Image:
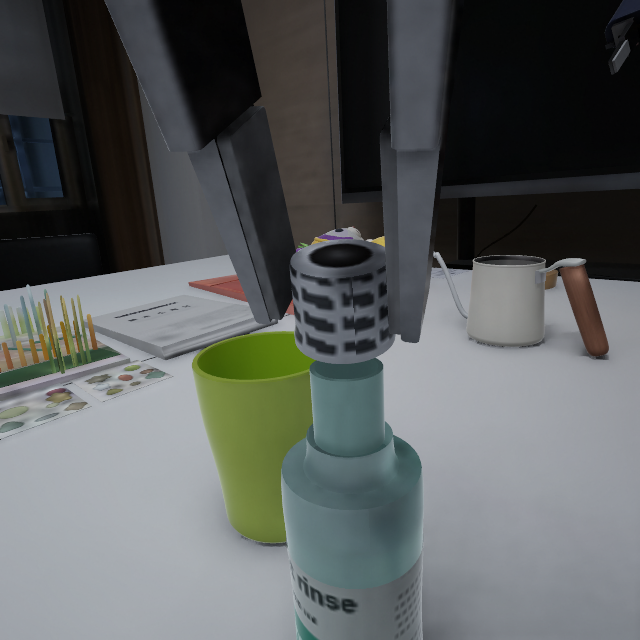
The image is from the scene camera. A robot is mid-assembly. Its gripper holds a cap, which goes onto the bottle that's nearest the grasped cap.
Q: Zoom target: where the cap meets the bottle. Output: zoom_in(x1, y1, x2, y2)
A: zoom_in(270, 210, 460, 400)
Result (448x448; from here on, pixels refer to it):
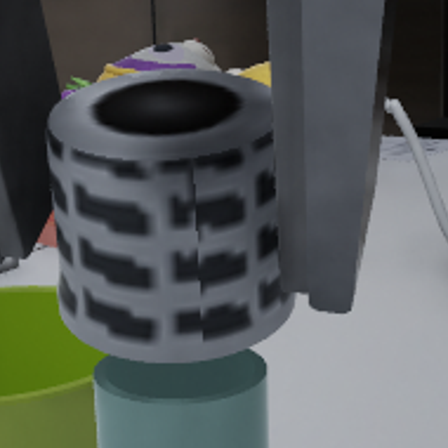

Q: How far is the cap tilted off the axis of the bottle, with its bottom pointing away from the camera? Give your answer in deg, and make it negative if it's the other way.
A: 14

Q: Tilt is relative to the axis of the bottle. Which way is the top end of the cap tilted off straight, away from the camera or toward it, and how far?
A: Toward the camera, 14 degrees

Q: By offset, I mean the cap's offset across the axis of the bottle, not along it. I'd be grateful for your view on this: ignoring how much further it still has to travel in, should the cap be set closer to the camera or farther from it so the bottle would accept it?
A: closer

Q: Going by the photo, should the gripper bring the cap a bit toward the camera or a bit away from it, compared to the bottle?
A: A bit toward the camera, 3 mm.

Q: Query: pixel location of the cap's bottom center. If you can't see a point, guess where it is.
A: x=176, y=293

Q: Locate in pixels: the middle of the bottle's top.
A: x=179, y=368

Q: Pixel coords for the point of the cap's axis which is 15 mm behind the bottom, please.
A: x=169, y=177

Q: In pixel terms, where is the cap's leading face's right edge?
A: x=295, y=287

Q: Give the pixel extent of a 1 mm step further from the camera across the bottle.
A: 3.3

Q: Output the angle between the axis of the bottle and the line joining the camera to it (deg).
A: 68

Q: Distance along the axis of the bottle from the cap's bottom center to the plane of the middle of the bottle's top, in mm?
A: 8 mm

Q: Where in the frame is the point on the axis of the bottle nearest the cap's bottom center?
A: x=176, y=303

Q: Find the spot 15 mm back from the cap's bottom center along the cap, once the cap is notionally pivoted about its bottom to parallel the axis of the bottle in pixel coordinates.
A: x=170, y=166
